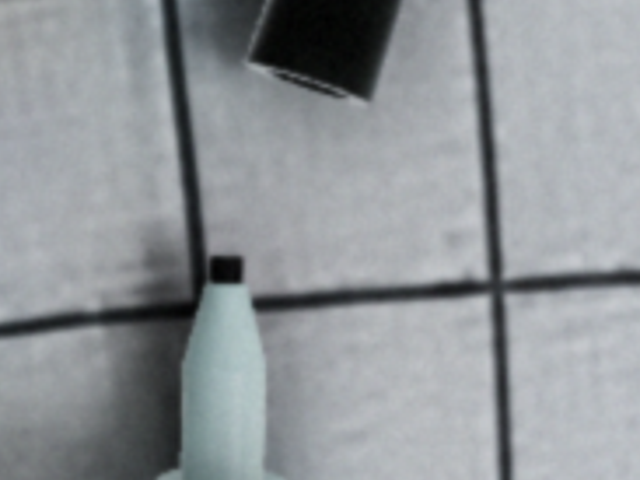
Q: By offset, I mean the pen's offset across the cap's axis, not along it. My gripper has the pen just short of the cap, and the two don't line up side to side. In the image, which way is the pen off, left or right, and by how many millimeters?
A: Left, 3 mm

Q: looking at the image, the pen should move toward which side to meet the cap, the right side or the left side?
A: the right side

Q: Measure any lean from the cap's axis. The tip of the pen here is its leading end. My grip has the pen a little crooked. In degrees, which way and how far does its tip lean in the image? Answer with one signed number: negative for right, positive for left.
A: 16.9°

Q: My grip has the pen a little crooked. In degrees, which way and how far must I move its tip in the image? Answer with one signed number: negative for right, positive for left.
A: -16.9°
